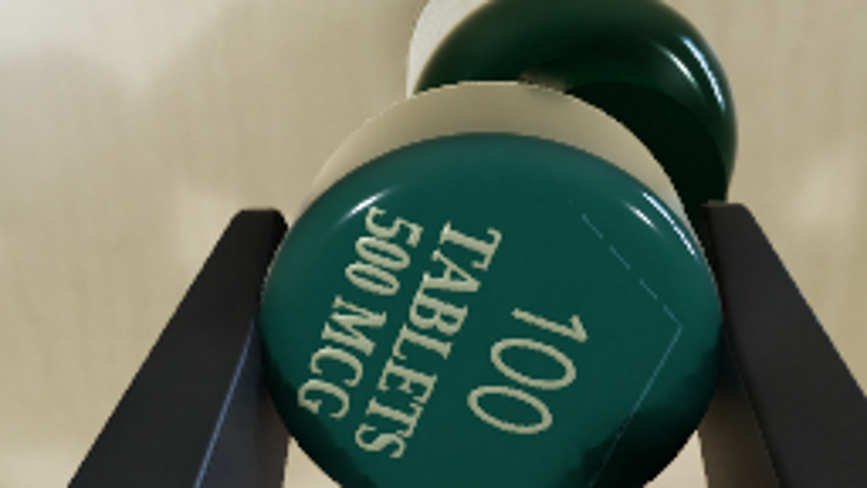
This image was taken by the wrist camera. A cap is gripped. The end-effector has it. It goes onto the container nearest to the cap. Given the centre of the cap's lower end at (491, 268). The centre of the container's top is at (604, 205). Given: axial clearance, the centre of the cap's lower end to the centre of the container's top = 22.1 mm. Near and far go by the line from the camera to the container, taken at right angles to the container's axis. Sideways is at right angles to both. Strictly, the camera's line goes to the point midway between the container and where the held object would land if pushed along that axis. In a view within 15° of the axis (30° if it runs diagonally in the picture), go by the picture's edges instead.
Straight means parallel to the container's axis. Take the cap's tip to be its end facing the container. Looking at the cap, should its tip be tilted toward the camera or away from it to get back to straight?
away
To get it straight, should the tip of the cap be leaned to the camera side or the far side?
Lean it 3° to the far side.
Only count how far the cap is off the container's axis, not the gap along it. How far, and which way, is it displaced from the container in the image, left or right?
14.3 mm left
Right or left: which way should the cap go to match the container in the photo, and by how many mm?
Right, 14.3 mm
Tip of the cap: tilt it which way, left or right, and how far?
7° to the left
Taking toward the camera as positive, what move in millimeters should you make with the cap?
-6.5 mm
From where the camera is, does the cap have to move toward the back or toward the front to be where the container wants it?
back
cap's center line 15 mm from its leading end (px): (489, 347)
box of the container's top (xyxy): [480, 80, 727, 318]
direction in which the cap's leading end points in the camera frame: [0.03, -0.41, 0.91]
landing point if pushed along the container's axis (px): (478, 201)
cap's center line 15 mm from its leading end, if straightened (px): (504, 333)
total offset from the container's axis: 15.7 mm
